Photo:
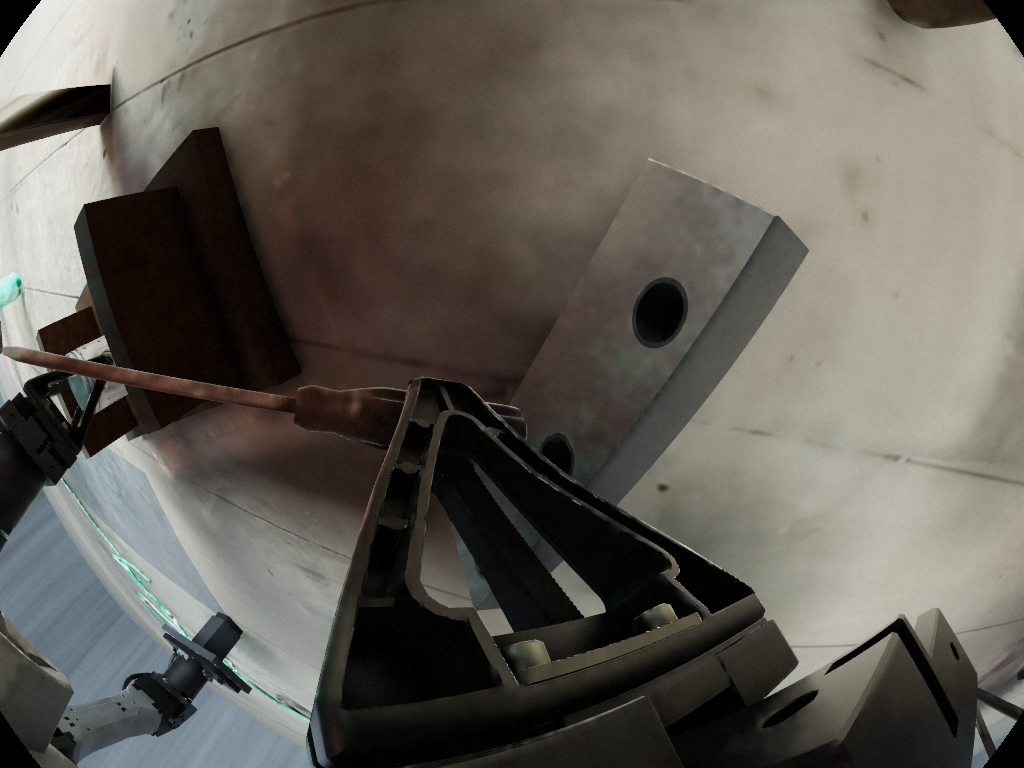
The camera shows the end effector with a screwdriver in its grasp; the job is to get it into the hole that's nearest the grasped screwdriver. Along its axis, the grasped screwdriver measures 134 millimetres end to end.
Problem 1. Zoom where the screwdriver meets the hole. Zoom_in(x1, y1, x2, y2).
zoom_in(280, 180, 680, 580)
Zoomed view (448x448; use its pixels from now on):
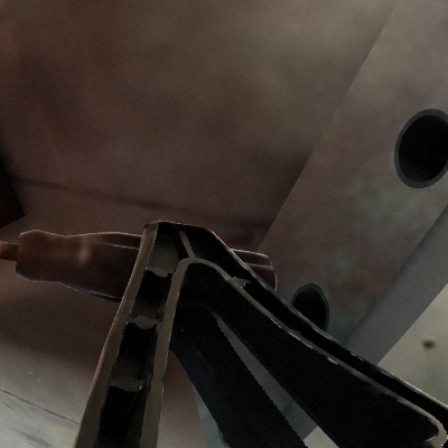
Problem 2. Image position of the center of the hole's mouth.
[307, 317]
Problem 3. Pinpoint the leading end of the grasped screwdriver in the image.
[266, 285]
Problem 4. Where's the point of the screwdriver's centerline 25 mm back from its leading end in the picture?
[162, 273]
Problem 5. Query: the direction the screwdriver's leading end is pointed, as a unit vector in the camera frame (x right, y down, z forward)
[0.86, 0.15, 0.48]
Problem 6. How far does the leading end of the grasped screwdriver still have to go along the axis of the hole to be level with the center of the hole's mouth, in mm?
14.2 mm
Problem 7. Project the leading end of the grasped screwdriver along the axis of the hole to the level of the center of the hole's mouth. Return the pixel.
[315, 291]
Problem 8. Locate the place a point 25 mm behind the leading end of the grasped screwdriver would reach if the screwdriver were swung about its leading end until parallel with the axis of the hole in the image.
[163, 271]
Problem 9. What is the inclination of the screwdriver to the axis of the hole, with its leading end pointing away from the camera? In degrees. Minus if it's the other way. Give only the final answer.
-1
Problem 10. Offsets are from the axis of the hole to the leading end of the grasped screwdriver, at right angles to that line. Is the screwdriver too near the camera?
Yes
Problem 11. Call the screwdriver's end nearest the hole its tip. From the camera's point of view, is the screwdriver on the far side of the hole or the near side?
The near side
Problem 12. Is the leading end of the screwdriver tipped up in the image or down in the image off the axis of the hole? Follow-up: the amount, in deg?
1° up
